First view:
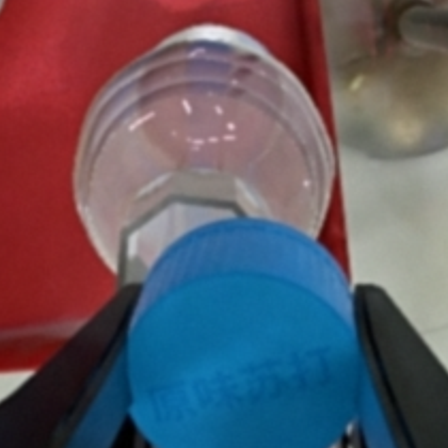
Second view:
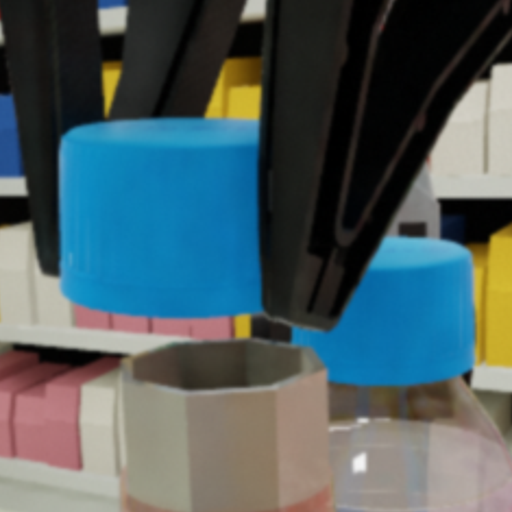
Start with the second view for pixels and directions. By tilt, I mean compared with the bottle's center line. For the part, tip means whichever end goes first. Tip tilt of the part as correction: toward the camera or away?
As correction, the tip should be tilted 3° toward the camera.

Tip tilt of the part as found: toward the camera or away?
As found, the tip is tilted 3° away from the camera.

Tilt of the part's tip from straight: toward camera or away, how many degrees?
Away, 3°

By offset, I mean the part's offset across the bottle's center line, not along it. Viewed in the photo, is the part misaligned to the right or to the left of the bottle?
Left

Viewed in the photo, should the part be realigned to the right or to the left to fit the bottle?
Right

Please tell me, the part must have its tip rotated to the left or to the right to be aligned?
To the right.

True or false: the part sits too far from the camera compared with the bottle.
True

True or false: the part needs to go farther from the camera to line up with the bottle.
False
